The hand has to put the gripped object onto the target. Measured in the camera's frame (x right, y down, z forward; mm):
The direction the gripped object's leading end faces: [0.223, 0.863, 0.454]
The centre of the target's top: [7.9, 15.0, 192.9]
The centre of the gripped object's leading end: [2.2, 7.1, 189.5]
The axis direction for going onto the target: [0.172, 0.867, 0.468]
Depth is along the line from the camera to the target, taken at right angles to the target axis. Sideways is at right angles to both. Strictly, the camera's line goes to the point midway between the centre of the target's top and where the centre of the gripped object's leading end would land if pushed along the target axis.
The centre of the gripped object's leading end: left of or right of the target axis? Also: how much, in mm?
left, 4.1 mm
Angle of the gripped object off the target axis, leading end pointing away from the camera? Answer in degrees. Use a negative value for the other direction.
-1
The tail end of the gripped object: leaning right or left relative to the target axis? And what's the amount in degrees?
left, 3 degrees
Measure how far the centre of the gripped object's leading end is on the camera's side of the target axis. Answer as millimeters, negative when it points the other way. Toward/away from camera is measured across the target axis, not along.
-1.1
